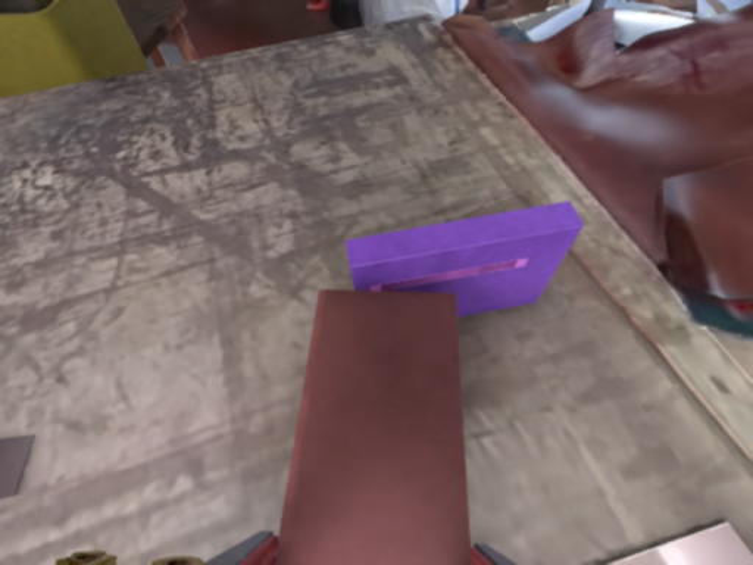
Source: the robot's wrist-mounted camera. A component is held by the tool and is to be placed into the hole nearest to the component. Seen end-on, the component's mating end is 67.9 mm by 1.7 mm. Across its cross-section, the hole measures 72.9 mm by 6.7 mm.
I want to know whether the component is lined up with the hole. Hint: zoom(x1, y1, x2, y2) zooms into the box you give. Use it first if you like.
zoom(130, 115, 580, 565)
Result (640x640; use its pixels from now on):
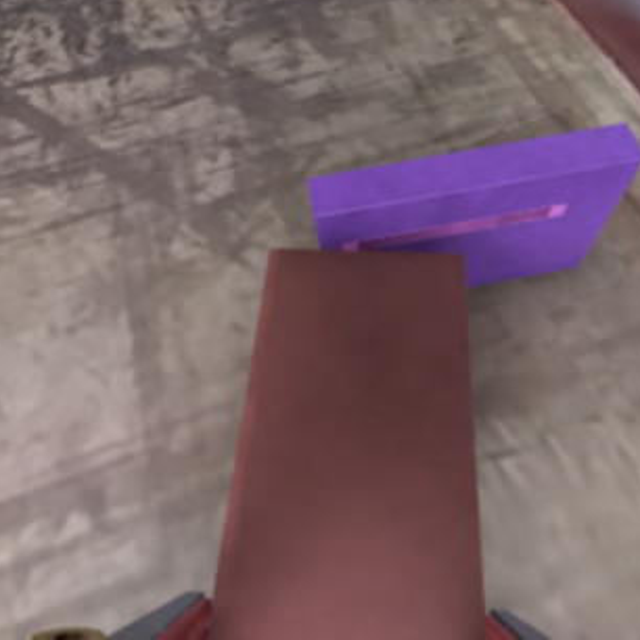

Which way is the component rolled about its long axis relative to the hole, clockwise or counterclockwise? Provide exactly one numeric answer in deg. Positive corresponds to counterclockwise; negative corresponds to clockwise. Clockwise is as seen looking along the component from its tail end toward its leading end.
-3

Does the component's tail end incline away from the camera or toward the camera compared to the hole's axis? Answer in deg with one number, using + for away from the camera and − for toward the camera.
-3

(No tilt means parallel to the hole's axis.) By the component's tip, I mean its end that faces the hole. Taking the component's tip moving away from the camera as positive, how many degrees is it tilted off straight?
3°

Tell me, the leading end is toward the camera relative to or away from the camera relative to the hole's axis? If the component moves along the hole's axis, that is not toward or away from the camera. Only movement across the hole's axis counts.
toward

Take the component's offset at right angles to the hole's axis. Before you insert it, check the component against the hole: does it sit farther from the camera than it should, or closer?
Closer

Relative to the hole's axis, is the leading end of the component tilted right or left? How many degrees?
13° right
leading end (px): (366, 250)
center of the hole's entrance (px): (454, 229)
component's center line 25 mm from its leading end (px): (363, 315)
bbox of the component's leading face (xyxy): [272, 244, 463, 255]
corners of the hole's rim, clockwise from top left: (357, 241), (552, 206), (547, 216), (358, 250)
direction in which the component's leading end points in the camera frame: [0.06, -0.84, 0.53]
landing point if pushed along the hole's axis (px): (363, 234)
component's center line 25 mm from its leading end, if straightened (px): (380, 314)
